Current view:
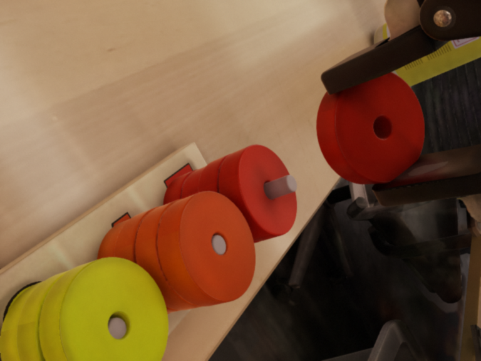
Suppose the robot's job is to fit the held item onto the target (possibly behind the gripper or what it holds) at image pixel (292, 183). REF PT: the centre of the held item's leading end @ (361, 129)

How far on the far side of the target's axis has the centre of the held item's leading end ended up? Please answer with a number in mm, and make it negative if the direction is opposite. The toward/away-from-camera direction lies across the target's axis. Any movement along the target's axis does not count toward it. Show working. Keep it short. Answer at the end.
Leading end at (361, 129), target at (292, 183)
Gap along the axis ≈ 33.8 mm
Pushed straight on, it lands at (281, 161)
Its miss has a component of 2.5 px nearer to the camera
Scale that way ≈ 1.38 px/mm
Offset = 2.5 / 1.38 = 1.8 mm
Answer: -1.8
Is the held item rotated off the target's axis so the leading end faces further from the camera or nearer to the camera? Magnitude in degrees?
29° further
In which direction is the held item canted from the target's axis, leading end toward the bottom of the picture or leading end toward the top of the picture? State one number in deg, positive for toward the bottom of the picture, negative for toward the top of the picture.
-7
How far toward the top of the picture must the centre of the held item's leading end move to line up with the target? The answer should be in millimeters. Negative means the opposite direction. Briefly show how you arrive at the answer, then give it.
Leading end at (361, 129), target at (292, 183)
Gap along the axis ≈ 33.8 mm
Pushed straight on, it lands at (281, 161)
Its miss has a component of 24.4 px toward the top of the picture
Scale that way ≈ 2.66 px/mm
Offset = 24.4 / 2.66 = 9.2 mm
Answer: -9.2
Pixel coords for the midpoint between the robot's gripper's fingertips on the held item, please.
(362, 131)
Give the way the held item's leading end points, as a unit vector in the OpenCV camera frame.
[-0.43, 0.04, 0.90]
